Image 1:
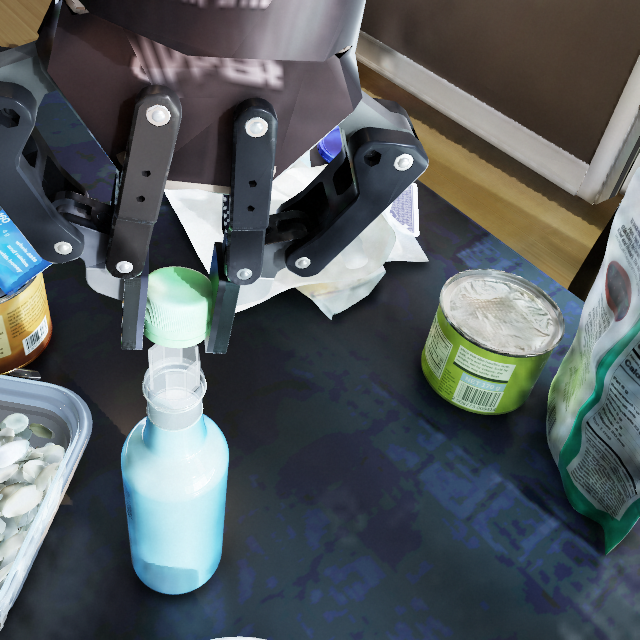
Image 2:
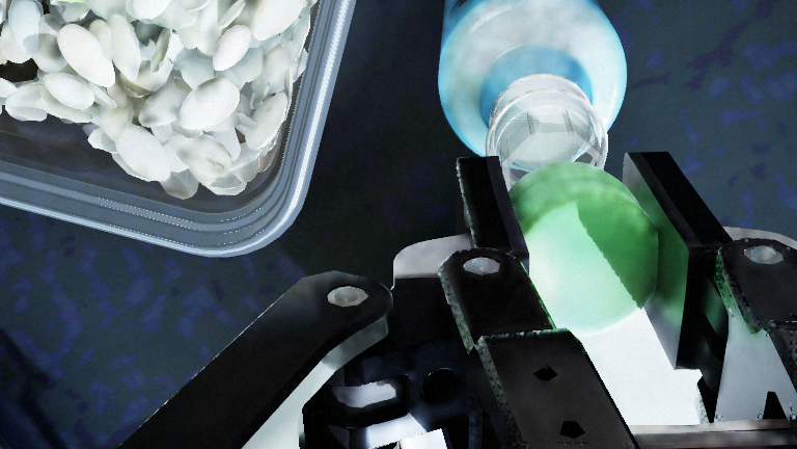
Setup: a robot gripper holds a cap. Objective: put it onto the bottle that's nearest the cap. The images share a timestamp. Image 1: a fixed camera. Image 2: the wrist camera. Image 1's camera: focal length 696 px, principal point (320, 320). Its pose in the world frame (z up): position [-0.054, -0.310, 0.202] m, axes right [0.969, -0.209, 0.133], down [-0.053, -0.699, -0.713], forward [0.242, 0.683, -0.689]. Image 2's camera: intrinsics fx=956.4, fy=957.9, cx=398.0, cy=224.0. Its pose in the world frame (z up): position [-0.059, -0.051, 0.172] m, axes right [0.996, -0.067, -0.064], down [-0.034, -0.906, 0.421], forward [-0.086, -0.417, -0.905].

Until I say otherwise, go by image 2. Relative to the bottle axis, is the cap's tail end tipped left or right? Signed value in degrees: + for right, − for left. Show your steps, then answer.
Leading end at (563, 228)
10 mm back along its center line: (575, 248)
If it were straight, that would be at (569, 254)
The difference has a component of 6.9 px right
At about 6.05 px/mm, that's 6.9 / 6.05 = 1.1 mm
Its tail end leans asin(1.1 / 10) = 6° that way, so its leading end points left
Final answer: 6
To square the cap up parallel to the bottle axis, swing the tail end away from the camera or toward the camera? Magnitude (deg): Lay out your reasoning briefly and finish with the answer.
Leading end at (563, 228)
10 mm back along its center line: (575, 248)
If it were straight, that would be at (569, 254)
The difference has a component of 3.8 px toward the camera
At about 5.32 px/mm, that's 3.8 / 5.32 = 0.7 mm
Its tail end leans asin(0.7 / 10) = 4° that way, so its leading end points away from the camera
Final answer: Away, 4°
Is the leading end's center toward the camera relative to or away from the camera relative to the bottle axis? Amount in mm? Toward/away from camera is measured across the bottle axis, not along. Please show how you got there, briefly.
Image 2: leading end at (563, 228), bottle at (553, 179)
Image 1: leading end at (174, 326), bottle at (174, 355)
Let g be the gap along the axis, d the offset away from image 2's camera, and s the offset to the right in image 2
s ≈ 0.0 mm
In image 2 it looks 8.9 mm out along the axis: 0.39 g + 0.92 d = 8.9
In image 1 it looks 10.8 mm out along the axis: 0.68 g - 0.71 d + 0.18 s = 10.8
Solving: g = 18.0 mm, d = 2.0 mm
Final answer: Away, 2.0 mm
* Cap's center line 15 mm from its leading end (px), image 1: (178, 293)
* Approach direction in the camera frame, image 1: [-0.13, 0.71, 0.69]
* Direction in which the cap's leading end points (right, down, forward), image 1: [-0.21, 0.78, 0.60]
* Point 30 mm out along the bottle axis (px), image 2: (568, 248)
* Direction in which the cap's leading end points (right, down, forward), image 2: [-0.03, -0.33, 0.94]
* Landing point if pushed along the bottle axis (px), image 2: (555, 189)
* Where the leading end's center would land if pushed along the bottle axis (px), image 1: (175, 359)
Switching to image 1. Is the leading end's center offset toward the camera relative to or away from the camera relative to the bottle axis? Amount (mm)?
Toward, 2.0 mm
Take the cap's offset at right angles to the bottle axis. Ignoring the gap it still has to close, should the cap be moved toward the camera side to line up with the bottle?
No
